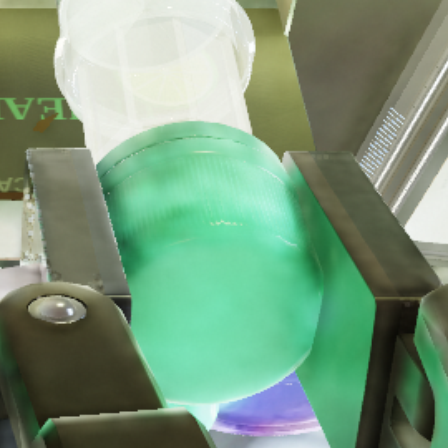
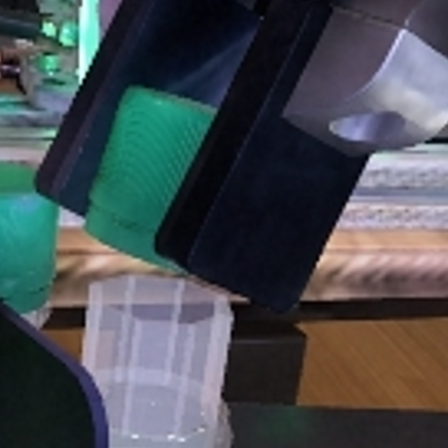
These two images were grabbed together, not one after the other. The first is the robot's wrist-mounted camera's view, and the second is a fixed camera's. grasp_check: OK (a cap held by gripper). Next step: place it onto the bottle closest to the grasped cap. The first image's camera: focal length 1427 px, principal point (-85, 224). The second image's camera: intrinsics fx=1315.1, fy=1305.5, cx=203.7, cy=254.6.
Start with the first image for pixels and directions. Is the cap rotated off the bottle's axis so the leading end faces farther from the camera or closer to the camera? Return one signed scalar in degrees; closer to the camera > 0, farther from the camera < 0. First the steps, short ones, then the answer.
Leading end at (182, 209)
20 mm back along its center line: (209, 320)
If it were straight, that would be at (206, 348)
The difference has a component of 23.1 px closer to the camera
At about 5.36 px/mm, that's 23.1 / 5.36 = 4.3 mm
Its back end leans asin(4.3 / 20) = 12° that way, so its leading end points farther from the camera
Final answer: -12
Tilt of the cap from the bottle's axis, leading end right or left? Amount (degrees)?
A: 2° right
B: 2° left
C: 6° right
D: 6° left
B
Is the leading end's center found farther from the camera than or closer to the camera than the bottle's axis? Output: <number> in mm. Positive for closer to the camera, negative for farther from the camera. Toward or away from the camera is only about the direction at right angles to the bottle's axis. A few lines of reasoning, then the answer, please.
The first image: leading end at (182, 209), bottle at (173, 169)
The second image: leading end at (170, 253), bottle at (160, 299)
Let g be the gap along the axis, d the offset away from the first image's camera, and s the offset to the right in the first image
s ≈ 0.3 mm
In the first image it looks 4.9 mm out along the axis: 0.75 g + 0.67 d = 4.9
In the second image it looks 6.5 mm out along the axis: 0.94 g - 0.27 d - 0.21 s = 6.5
Solving: g = 6.9 mm, d = -0.4 mm
Final answer: 0.4
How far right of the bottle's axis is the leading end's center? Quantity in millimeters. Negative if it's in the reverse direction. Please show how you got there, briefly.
Leading end at (182, 209), bottle at (173, 169)
Gap along the axis ≈ 6.9 mm
Pushed straight on, it lands at (175, 167)
Its miss has a component of 2.4 px right
Scale that way ≈ 8.37 px/mm
Offset = 2.4 / 8.37 = 0.3 mm
Final answer: 0.3
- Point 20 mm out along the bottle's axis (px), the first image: (195, 300)
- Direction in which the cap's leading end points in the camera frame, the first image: [0.01, -0.60, 0.80]
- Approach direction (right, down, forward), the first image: [-0.01, -0.76, 0.65]
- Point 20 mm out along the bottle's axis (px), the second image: (179, 162)
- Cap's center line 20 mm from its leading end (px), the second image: (213, 116)
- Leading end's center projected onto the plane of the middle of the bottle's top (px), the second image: (164, 299)
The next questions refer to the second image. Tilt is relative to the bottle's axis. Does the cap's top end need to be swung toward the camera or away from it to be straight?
The top end needs to be swung toward the camera.
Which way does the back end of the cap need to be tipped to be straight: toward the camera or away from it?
The back end needs to be tipped toward the camera.
